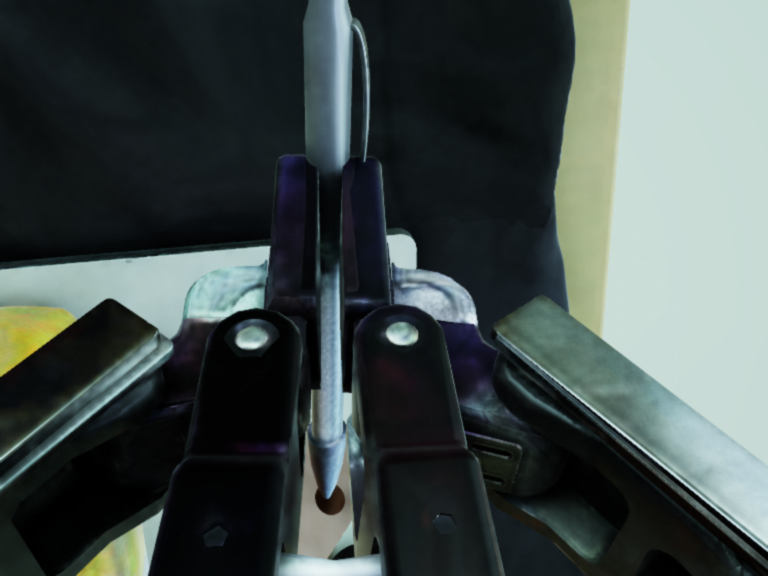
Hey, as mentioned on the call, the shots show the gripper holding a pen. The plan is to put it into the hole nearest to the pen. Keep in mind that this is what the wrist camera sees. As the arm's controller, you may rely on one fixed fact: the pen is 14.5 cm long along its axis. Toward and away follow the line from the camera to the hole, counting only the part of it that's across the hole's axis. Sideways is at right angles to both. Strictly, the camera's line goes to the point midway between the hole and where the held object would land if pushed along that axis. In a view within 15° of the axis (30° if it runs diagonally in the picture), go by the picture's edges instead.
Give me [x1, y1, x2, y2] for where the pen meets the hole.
[280, 380, 420, 520]
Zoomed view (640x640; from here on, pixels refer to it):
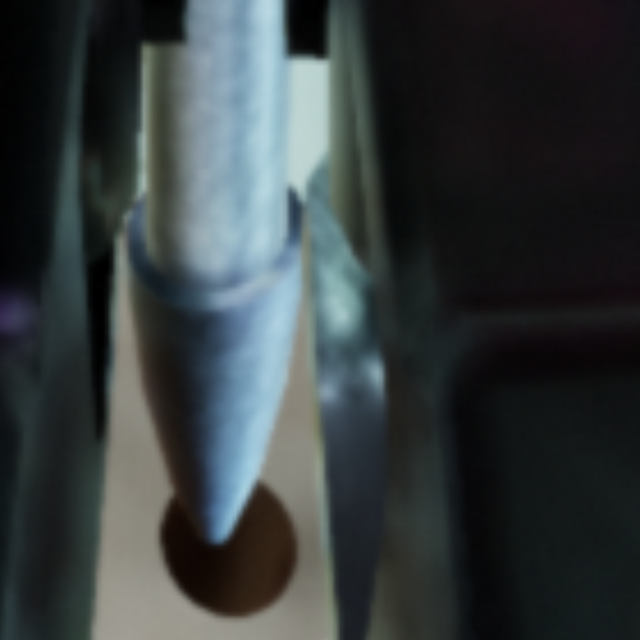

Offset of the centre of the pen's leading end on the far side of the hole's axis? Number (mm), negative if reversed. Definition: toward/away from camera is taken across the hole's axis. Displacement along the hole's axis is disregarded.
-1

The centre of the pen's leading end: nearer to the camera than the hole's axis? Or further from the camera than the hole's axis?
nearer

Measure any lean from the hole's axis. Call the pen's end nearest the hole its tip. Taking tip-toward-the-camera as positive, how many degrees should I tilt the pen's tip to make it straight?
12 degrees

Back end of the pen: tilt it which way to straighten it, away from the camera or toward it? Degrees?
Away from the camera, 12°
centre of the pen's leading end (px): [213, 529]
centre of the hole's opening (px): [229, 542]
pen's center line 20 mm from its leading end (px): [215, 334]
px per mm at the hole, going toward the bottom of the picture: 17.0
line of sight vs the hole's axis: 33°
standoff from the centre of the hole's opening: 2 mm
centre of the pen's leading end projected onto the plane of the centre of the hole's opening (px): [200, 540]
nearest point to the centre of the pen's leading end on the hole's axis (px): [242, 531]
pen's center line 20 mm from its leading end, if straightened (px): [366, 397]
